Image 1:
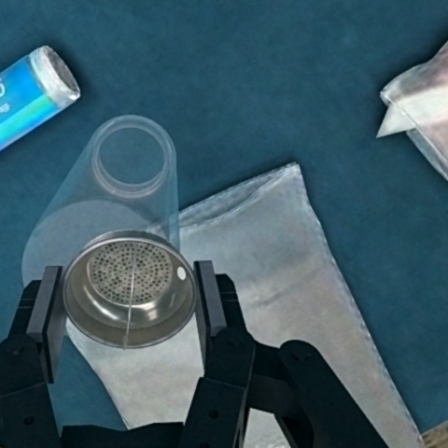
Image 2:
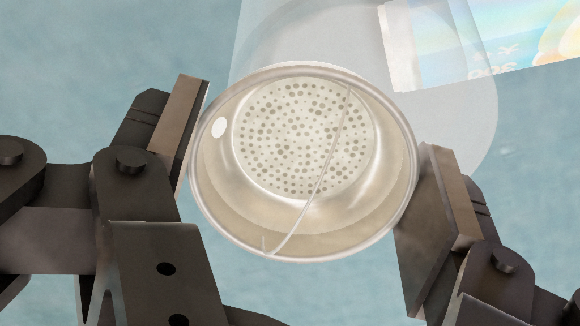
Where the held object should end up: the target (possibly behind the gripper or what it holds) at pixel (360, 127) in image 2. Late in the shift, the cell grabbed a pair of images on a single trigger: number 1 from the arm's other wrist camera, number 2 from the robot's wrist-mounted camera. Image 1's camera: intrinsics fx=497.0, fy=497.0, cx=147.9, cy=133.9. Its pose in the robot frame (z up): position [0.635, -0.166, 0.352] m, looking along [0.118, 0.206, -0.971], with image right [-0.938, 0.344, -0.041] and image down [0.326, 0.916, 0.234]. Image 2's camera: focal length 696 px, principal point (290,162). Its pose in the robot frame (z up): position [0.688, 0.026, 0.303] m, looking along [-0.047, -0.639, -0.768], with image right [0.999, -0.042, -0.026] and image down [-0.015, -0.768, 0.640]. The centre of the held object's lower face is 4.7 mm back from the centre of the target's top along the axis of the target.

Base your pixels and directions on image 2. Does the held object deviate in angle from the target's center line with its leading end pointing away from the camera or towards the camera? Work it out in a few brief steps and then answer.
If it were straight, the held object would be seen about 38° from end-on
It's seen about 29° from end-on
Its rear end leans 38 - 29 = 9° towards the camera, so its leading end points away from the camera
Answer: Away
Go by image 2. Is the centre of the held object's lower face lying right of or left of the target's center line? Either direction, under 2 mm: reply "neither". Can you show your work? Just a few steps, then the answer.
Leading end at (303,140), target at (360,127)
Gap along the axis ≈ 4.7 mm
Pushed straight on, it lands at (303,128)
Its miss has a component of 56.8 px left
Scale that way ≈ 4.1 px/mm
Offset = 56.8 / 4.1 = 13.9 mm
Answer: Left
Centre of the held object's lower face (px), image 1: (130,270)
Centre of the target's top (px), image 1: (100,274)
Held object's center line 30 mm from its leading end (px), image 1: (128,324)
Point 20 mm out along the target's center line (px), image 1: (93,302)
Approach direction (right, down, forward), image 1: [0.04, -0.23, 0.97]
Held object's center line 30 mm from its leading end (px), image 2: (301,213)
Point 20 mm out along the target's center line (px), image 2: (364,181)
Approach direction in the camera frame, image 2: [0.03, -0.64, 0.77]
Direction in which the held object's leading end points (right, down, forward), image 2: [0.03, -0.52, 0.85]
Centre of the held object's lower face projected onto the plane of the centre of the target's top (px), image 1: (131,265)
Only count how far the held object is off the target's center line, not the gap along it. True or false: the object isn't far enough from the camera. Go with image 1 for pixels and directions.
True
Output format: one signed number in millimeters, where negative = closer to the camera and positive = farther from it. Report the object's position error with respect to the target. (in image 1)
-7.3
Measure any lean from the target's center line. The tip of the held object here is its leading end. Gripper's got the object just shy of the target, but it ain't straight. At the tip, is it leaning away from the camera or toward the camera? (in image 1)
Toward
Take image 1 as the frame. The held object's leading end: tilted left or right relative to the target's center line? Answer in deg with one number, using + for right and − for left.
-4
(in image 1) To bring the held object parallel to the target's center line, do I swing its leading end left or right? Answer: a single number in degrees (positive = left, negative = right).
-4
